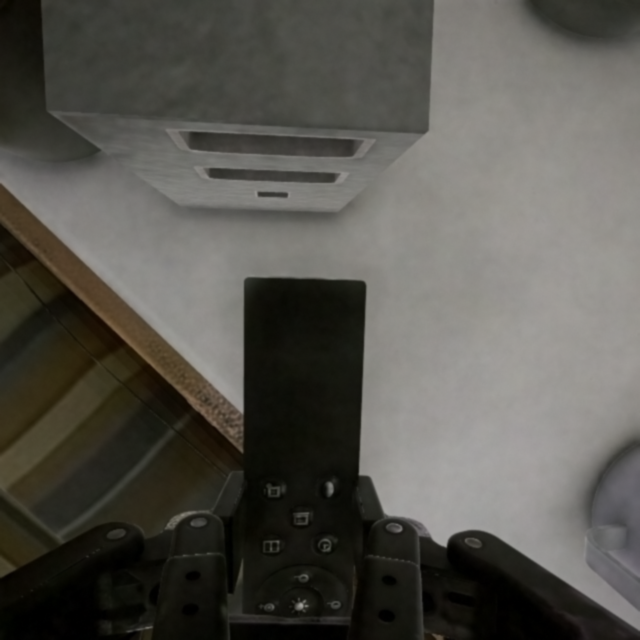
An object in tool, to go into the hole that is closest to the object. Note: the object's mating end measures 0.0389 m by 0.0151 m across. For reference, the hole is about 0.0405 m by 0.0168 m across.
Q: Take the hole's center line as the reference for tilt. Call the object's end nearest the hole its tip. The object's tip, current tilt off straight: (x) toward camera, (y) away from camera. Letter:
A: x
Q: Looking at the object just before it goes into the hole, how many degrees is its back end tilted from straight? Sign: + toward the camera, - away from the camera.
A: -2°
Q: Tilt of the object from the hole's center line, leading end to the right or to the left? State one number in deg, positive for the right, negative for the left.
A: 1
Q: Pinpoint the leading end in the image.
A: (304, 277)
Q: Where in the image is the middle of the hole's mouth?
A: (272, 176)
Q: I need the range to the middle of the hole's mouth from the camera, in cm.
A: 14.6 cm
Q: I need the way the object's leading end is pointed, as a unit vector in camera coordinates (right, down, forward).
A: [0.03, -0.99, -0.14]
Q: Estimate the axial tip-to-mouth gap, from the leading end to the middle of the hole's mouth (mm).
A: 31.3 mm
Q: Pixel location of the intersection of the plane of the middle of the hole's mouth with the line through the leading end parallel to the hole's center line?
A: (306, 180)
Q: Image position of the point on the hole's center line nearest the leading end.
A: (272, 277)
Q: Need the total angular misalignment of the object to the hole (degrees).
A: 2 degrees
